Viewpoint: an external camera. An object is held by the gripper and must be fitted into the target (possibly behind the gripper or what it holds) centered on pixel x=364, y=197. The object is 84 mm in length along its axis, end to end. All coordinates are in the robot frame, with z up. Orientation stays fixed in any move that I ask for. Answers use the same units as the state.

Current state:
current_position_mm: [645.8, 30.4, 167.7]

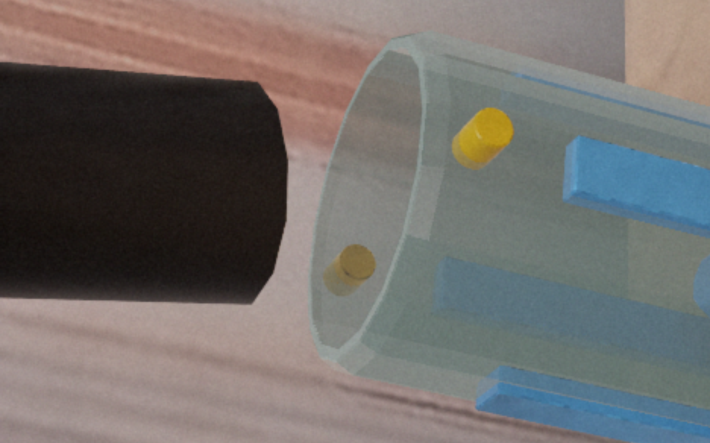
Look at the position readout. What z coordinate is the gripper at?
167.7 mm
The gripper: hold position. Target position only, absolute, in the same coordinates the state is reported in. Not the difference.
[645.8, 30.4, 167.7]
